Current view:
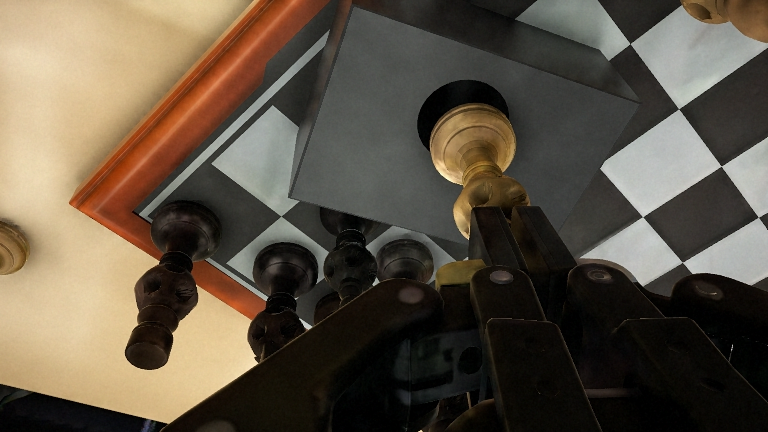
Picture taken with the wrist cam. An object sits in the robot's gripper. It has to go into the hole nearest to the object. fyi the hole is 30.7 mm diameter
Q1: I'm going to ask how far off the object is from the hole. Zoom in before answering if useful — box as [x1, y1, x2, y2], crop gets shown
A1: [340, 0, 570, 230]
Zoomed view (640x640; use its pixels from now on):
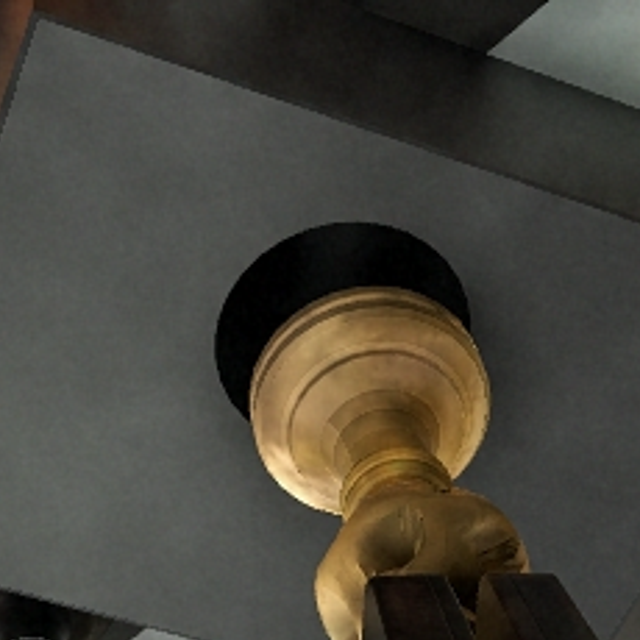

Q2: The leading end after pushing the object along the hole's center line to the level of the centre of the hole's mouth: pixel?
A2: (363, 386)

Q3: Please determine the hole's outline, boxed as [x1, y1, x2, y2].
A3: [214, 221, 469, 450]

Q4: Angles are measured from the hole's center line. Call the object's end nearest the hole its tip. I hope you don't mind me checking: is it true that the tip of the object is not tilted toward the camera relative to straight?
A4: Yes

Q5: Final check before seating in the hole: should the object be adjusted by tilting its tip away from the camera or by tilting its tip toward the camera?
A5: It should be adjusted by tilting its tip 2° toward the camera.

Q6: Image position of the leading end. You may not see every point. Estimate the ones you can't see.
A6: (364, 389)

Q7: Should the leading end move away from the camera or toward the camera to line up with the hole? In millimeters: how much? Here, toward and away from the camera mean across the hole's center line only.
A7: toward, 7.0 mm

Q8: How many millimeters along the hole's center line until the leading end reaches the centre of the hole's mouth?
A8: 0.7 mm

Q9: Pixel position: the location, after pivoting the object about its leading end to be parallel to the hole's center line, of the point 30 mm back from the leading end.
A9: (405, 527)

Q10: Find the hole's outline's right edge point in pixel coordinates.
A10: (468, 301)

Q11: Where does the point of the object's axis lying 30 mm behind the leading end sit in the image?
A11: (404, 520)

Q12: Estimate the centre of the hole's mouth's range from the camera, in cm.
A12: 21.8 cm
